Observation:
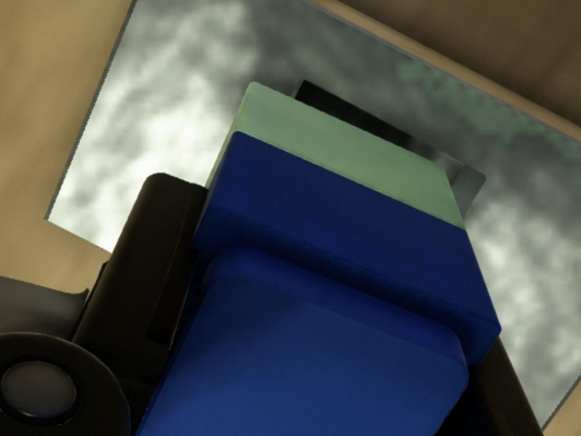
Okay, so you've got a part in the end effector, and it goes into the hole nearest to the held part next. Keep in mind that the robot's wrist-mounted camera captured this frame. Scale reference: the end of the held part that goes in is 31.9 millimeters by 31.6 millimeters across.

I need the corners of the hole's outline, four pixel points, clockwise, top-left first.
(300, 77), (489, 174), (387, 340), (213, 251)
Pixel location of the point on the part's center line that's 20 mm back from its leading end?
(303, 281)
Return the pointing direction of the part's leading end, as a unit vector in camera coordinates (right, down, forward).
[0.02, -0.40, 0.91]
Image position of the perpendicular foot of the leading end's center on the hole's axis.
(342, 230)
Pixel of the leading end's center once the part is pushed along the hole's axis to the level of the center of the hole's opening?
(310, 198)
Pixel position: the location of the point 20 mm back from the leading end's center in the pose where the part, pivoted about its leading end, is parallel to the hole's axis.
(287, 264)
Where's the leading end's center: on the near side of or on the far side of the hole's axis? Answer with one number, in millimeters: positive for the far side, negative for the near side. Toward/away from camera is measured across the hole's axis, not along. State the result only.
-1
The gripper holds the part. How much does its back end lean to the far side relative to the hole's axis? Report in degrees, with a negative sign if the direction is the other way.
5.5
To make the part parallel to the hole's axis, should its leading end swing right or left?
right
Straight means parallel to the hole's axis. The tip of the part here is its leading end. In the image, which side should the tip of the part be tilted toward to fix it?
Right
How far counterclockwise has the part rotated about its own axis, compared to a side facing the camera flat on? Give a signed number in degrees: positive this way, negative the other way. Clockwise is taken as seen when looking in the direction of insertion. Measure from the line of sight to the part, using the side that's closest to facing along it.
-22.8
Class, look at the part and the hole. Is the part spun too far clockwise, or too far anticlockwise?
anticlockwise
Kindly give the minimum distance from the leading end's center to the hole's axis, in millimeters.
6
